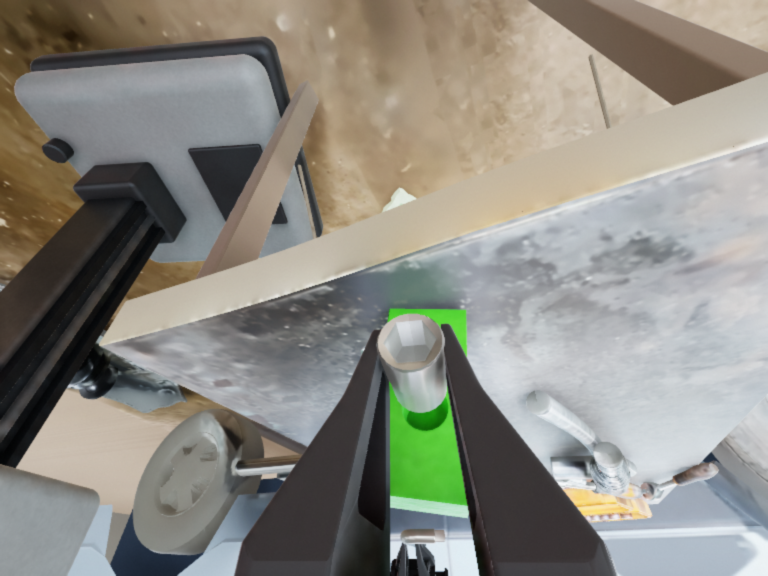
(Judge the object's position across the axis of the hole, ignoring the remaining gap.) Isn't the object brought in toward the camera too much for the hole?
Yes
